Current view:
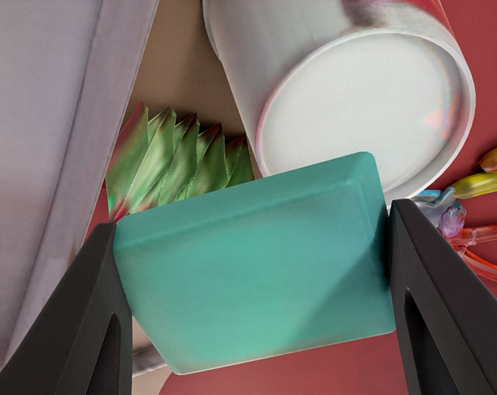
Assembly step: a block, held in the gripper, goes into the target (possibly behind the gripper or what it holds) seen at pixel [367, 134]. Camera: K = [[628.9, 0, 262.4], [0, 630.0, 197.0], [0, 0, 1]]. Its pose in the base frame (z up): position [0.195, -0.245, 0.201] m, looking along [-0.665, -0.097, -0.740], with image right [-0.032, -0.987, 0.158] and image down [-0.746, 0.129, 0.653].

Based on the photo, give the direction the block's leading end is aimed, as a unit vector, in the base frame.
[0.00, -0.11, -0.99]
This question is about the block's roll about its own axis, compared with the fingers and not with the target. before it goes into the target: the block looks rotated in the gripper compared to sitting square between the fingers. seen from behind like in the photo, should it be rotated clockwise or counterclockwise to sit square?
clockwise
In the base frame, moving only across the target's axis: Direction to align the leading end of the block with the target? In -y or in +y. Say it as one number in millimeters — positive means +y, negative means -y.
-29
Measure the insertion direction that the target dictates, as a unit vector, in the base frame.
[0.00, 0.00, -1.00]
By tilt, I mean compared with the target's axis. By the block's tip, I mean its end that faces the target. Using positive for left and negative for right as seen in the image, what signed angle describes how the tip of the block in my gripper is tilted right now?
-6°
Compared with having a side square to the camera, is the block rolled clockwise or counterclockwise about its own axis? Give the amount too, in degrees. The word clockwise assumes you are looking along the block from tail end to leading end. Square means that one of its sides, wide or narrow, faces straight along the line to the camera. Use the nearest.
counterclockwise, 13 deg
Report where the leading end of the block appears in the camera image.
[271, 259]
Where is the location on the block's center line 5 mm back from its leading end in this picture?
[273, 279]
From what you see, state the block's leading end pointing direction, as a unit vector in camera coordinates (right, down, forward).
[-0.05, -0.66, 0.75]
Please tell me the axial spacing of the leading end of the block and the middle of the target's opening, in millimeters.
35 mm
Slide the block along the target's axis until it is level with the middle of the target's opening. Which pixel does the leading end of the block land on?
[245, 149]
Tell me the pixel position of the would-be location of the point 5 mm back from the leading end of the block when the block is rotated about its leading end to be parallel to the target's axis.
[275, 279]
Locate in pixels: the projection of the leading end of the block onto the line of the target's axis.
[417, 238]
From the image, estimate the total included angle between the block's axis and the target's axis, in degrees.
6 deg
